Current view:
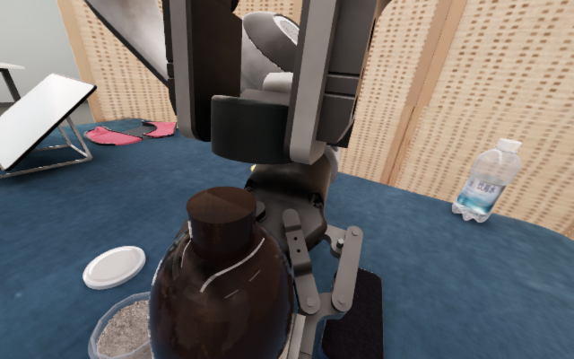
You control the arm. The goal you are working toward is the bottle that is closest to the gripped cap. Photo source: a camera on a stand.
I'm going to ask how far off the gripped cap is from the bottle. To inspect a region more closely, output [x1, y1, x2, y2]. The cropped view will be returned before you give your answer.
[180, 60, 380, 260]
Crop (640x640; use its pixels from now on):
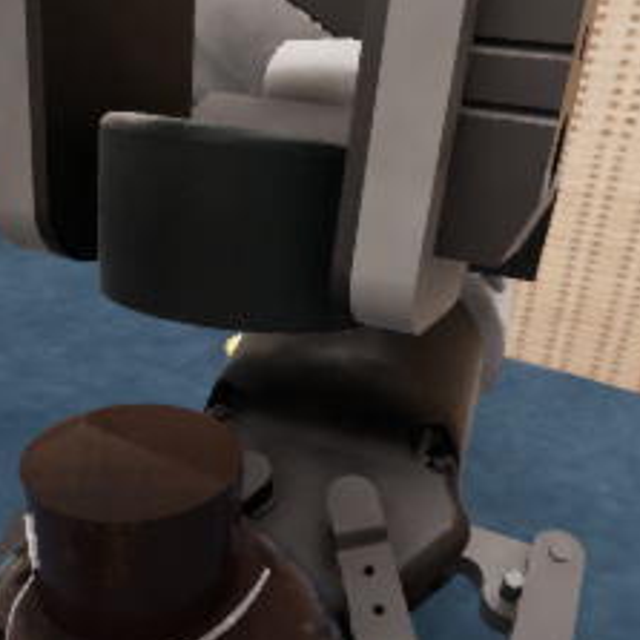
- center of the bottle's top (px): (136, 453)
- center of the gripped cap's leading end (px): (245, 295)
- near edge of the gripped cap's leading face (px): (260, 334)
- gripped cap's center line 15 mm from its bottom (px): (257, 139)
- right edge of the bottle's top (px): (244, 449)
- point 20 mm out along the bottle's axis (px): (126, 284)
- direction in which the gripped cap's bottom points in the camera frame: [-0.13, 0.94, 0.32]
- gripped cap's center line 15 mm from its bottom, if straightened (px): (249, 140)
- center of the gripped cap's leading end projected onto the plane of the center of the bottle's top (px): (240, 457)

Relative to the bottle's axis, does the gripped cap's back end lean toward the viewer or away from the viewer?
away

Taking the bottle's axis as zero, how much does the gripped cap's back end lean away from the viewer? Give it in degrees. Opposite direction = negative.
7.1

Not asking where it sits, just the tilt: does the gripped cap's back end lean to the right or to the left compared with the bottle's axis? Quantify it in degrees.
right, 3.6°

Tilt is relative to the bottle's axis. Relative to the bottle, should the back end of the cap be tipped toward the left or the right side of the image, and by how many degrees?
Toward the left side, 3.6 degrees

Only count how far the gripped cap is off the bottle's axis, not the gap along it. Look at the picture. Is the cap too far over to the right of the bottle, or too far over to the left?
right

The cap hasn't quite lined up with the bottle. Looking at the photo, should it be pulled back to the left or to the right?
It should be pulled back to the left.
